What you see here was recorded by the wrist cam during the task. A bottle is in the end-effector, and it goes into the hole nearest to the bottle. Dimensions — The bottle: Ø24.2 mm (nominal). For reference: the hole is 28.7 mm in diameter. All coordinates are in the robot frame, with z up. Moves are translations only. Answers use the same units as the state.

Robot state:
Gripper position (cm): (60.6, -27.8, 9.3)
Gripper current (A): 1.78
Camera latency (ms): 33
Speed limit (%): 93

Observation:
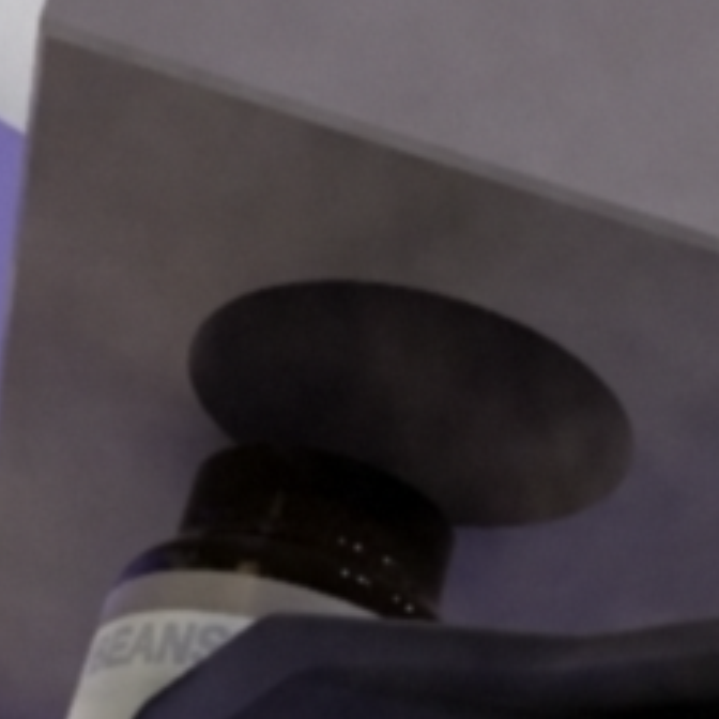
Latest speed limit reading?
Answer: 93%
